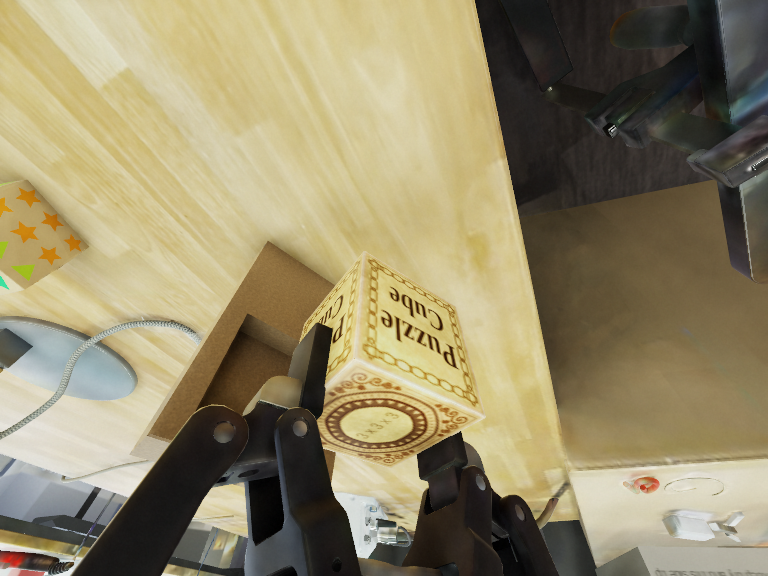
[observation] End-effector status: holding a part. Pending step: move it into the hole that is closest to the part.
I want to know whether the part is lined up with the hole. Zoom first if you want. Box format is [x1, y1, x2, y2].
[80, 116, 540, 576]
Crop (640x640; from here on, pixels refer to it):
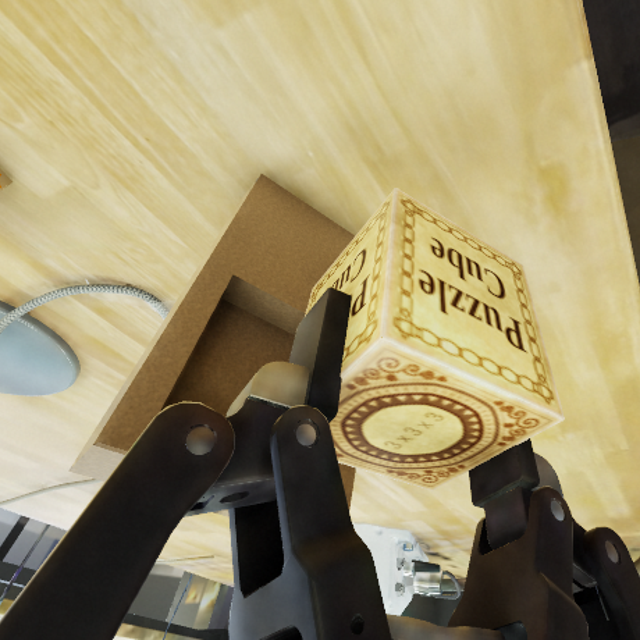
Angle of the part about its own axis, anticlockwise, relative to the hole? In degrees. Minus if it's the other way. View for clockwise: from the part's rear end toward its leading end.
1
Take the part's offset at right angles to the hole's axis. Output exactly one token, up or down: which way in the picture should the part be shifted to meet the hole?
up
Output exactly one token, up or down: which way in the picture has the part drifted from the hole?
down
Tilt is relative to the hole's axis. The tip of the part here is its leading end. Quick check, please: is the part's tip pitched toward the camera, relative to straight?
No
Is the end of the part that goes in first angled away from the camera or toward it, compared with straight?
away
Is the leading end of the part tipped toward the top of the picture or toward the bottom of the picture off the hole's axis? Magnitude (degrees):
Down, 6 deg
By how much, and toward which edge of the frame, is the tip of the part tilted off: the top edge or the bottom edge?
6° toward the bottom edge
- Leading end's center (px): x=367, y=381
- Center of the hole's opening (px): x=271, y=365
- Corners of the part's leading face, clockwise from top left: x=312, y=288, x=430, y=342, x=432, y=491, x=269, y=442
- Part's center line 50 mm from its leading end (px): x=455, y=306
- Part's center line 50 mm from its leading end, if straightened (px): x=468, y=318
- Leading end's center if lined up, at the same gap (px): x=325, y=321
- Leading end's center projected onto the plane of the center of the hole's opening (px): x=308, y=418
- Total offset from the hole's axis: 26.4 mm
